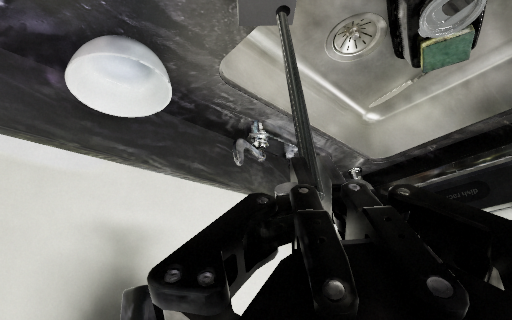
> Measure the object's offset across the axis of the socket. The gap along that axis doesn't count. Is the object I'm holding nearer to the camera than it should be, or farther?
It's farther than it should be.
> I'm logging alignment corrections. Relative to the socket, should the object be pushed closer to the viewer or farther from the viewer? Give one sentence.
It should be pushed closer to the viewer.
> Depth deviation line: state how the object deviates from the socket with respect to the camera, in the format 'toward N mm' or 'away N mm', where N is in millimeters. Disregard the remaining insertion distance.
away 2.2 mm
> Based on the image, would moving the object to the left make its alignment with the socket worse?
Yes
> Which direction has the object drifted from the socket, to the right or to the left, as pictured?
It has drifted to the left.
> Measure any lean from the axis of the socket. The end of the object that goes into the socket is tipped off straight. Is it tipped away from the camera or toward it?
away
